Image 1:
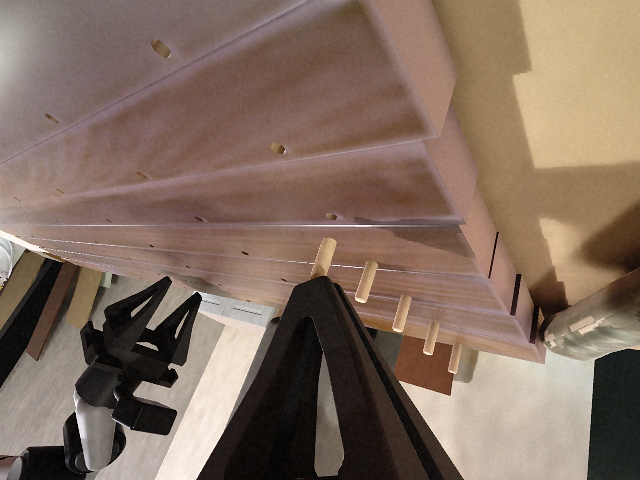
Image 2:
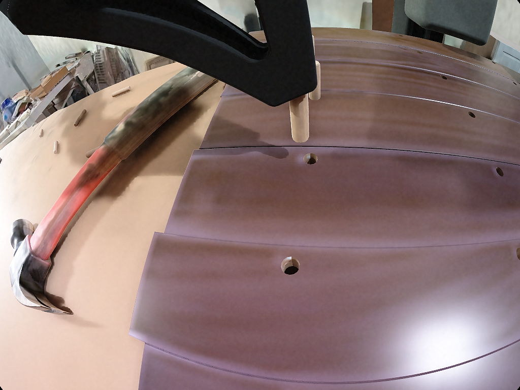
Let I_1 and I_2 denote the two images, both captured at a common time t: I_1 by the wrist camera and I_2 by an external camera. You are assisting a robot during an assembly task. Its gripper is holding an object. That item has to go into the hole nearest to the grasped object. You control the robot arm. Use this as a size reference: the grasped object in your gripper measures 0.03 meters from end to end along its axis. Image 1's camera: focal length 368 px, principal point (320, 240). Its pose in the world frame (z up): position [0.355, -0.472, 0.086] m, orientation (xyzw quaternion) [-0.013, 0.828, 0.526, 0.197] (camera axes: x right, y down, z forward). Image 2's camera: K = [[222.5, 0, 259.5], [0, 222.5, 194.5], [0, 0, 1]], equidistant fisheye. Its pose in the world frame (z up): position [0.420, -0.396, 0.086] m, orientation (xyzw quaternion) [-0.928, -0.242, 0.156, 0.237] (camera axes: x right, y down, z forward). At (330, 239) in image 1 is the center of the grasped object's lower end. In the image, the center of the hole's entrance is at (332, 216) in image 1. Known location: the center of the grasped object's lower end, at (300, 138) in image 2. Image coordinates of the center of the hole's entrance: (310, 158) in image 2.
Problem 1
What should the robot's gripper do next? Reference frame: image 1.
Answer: Tilt the object's rear end 2° left and 3° closer to the camera, pivoting on its leading end. Move the object 2.5 mm left and 2.2 mm farther from the camera. Then push it straight in.
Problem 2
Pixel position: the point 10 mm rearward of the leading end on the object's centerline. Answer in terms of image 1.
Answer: (322, 263)
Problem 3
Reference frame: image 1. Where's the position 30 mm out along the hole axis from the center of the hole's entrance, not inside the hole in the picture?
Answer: (305, 285)
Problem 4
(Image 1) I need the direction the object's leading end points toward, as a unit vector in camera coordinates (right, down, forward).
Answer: [0.31, -0.90, 0.32]
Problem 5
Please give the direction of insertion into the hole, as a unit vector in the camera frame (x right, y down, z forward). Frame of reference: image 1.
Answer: [0.34, -0.87, 0.37]
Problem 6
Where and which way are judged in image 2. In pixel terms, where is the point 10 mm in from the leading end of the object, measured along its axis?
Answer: (299, 114)
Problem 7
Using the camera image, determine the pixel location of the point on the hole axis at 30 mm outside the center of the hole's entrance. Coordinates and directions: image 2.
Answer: (309, 89)
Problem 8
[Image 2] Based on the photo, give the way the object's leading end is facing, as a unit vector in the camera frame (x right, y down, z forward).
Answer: [0.16, 0.57, 0.80]
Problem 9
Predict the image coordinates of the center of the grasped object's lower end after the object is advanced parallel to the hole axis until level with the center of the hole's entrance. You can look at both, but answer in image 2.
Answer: (301, 158)
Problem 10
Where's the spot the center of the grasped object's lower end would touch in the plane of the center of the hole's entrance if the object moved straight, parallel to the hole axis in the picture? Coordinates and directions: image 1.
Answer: (338, 216)
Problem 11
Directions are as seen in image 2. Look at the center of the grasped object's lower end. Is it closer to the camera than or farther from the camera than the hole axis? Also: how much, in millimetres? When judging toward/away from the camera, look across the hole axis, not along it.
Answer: 0.2 mm farther
